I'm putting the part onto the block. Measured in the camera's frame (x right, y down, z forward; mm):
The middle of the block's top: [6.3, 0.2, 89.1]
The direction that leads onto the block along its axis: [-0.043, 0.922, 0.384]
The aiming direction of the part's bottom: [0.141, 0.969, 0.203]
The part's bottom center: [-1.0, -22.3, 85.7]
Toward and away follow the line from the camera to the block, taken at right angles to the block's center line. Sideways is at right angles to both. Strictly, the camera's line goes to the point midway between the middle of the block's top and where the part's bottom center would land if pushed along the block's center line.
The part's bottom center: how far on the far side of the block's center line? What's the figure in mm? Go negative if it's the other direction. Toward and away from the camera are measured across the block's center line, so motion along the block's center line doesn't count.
5.2
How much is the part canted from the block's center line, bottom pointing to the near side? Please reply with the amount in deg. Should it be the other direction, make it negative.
10
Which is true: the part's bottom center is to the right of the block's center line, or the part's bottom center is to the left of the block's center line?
Left
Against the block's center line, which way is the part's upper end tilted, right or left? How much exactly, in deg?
Left, 11 degrees
